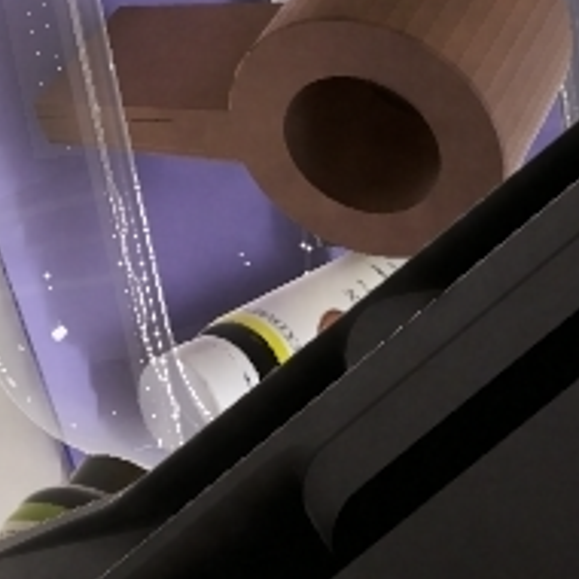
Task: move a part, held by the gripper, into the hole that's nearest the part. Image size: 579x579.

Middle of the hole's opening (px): (359,147)
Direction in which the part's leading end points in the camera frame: [0.48, -0.72, 0.50]
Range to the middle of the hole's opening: 21.0 cm
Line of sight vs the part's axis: 64°
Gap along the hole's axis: 74.8 mm
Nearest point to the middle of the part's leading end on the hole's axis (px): (131,504)
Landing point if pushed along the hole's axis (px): (365,138)

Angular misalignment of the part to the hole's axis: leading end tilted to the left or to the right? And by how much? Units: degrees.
Left, 1°

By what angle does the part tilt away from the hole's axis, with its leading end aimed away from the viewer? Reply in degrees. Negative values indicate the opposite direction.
-2

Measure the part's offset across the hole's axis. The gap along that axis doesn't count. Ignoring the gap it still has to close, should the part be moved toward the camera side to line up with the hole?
No

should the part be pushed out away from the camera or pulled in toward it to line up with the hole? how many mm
pushed out away from the camera, 2.2 mm
